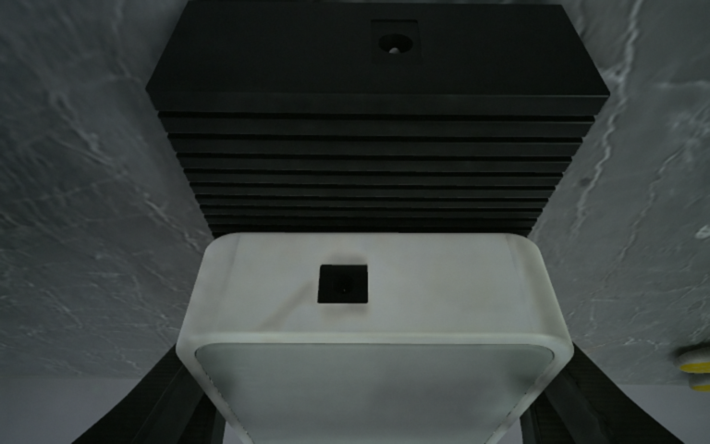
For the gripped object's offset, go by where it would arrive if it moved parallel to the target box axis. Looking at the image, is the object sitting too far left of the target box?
No
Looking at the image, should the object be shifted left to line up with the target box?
Yes
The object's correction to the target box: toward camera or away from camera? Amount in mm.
Toward camera, 10.4 mm.
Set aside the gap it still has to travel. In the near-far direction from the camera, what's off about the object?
It's too far from the camera.
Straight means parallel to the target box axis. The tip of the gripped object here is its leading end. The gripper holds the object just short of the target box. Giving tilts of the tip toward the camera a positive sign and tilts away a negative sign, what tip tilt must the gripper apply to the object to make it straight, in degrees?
+5°
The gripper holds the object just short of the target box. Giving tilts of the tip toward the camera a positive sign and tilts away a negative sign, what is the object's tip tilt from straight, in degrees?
-5°
